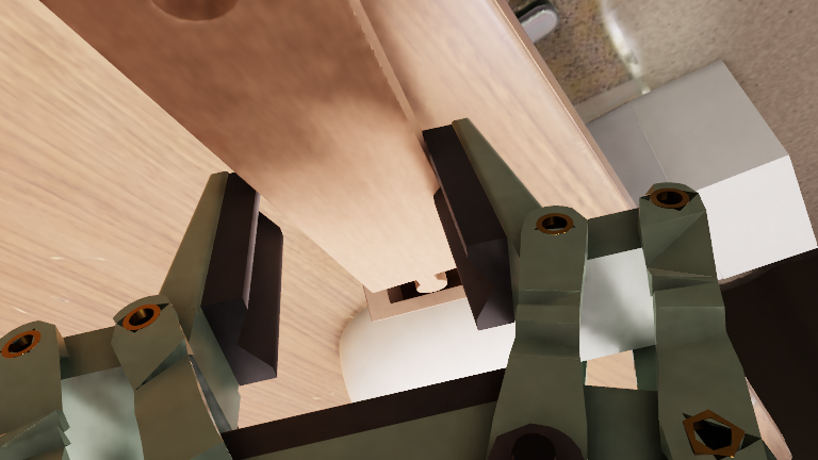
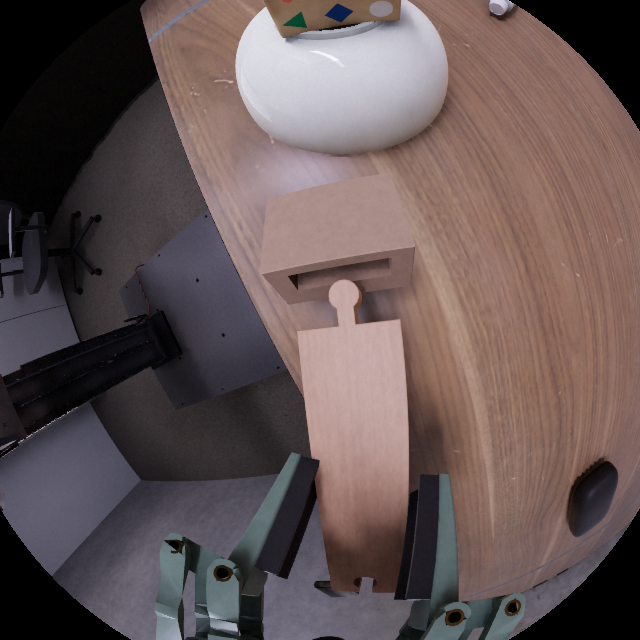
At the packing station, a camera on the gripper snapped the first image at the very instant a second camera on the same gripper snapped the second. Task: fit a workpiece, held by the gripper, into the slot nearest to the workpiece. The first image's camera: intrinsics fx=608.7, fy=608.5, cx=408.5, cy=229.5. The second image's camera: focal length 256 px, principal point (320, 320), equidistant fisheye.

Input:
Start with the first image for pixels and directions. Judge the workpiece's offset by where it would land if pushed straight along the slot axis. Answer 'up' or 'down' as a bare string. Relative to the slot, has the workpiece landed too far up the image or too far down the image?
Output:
down
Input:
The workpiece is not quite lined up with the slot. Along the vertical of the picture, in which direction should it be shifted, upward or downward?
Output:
Upward
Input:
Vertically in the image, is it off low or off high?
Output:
Low
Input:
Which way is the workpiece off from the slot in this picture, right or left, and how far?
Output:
Left, 0.7 mm
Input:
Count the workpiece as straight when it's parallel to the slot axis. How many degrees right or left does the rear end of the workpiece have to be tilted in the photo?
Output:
3° right.
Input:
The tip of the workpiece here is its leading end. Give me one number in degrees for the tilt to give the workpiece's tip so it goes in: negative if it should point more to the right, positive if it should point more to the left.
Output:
+3°
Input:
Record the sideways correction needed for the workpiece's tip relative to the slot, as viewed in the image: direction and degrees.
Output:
Left, 3°
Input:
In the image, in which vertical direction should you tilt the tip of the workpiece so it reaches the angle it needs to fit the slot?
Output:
Up
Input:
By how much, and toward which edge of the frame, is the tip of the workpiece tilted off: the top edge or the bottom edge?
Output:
18° toward the bottom edge
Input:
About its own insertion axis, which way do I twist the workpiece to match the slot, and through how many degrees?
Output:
Clockwise, through 2 degrees.
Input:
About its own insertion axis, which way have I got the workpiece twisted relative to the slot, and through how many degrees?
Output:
Counterclockwise, through 2 degrees.
